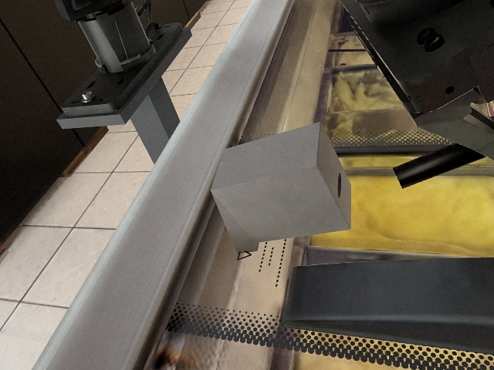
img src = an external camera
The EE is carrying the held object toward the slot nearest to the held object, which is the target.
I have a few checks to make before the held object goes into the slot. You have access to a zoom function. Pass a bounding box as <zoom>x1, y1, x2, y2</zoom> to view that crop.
<zoom>260, 70, 490, 300</zoom>
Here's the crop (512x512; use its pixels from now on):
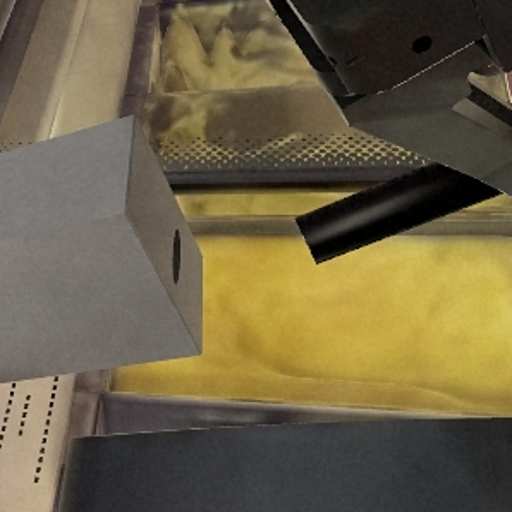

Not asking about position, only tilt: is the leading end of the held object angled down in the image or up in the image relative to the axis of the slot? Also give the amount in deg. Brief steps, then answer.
Leading end at [304, 240]
30 mm back along its center line: [441, 187]
If it were straight, that would be at [452, 211]
The difference has a component of 26.4 px up in the image
At about 4.63 px/mm, that's 26.4 / 4.63 = 5.7 mm
Its tail end leans asin(5.7 / 30) = 11° that way, so its leading end points down in the image
Final answer: down, 11°

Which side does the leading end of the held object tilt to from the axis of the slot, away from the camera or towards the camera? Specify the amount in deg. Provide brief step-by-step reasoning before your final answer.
If it were straight, the held object would be seen about 84° from end-on
It's seen about 92° from end-on
Its tail end leans 92 - 84 = 8° away from the camera, so its leading end points towards the camera
Final answer: towards, 8°

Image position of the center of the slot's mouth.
[176, 256]

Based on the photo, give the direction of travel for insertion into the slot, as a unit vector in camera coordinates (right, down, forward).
[-0.86, 0.20, 0.47]

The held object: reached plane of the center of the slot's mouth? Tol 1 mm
no

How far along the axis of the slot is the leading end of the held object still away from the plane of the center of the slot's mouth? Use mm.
29.1 mm

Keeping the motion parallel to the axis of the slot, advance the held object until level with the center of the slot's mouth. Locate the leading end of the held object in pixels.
[181, 264]

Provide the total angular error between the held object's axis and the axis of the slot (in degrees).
14°
